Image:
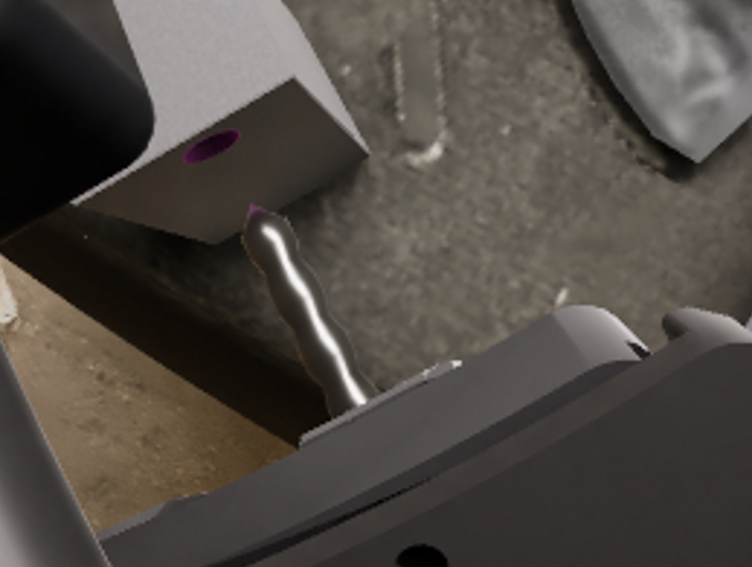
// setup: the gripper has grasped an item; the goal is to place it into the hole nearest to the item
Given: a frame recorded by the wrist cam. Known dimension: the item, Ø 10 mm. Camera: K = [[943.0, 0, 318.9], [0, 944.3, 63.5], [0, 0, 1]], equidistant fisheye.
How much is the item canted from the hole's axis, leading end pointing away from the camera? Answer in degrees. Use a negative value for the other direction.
1
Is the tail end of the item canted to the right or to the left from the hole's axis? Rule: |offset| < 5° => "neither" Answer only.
neither
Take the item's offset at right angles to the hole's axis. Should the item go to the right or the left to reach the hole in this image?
The left
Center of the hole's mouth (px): x=211, y=146
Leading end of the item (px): x=250, y=203
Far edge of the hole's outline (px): x=216, y=155
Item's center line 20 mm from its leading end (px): x=297, y=295
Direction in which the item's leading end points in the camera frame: [-0.46, -0.81, 0.36]
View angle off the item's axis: 74°
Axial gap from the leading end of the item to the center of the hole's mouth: 13.9 mm
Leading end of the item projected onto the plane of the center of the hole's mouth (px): x=220, y=142
